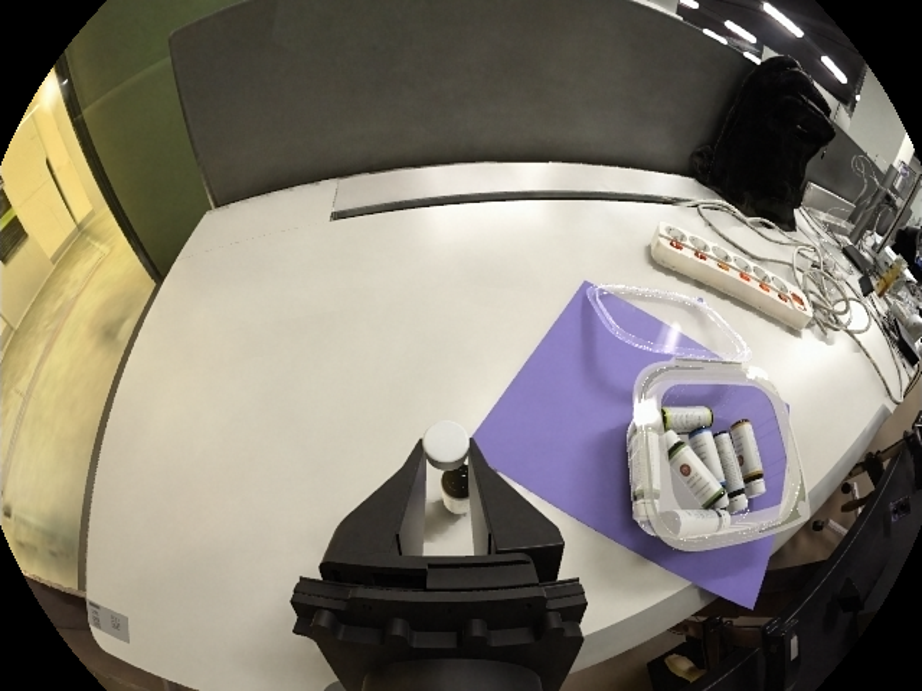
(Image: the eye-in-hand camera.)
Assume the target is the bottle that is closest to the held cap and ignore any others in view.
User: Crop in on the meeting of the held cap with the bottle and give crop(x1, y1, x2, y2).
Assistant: crop(360, 390, 510, 540)
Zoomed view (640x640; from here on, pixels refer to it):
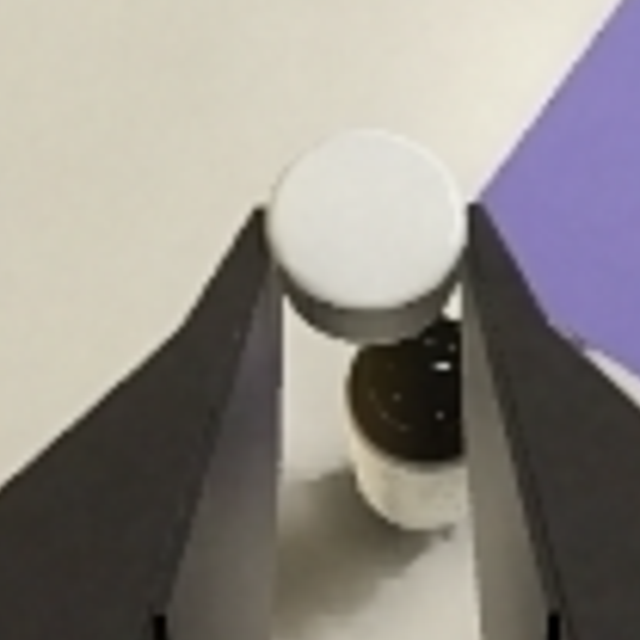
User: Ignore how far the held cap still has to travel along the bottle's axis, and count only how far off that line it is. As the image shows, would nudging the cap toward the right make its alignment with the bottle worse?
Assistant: No
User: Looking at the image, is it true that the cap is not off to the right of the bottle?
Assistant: Yes
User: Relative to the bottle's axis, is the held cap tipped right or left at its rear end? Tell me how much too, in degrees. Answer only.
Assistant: 0 deg
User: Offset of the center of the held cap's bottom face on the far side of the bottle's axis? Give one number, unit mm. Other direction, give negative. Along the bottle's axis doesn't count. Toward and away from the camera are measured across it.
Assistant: 2
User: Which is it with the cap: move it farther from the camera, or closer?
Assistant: Move it closer to the camera, 2 mm.
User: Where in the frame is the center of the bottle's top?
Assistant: (427, 370)
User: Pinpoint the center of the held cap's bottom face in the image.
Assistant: (368, 258)
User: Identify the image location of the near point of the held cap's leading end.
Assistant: (369, 347)
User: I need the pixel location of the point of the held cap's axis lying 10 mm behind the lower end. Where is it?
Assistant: (366, 228)
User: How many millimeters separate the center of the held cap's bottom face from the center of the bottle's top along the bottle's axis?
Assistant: Unclear from this far: about 29 to 50 mm. A closer look would settle it.
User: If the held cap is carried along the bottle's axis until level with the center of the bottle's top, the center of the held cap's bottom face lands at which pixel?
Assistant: (375, 355)
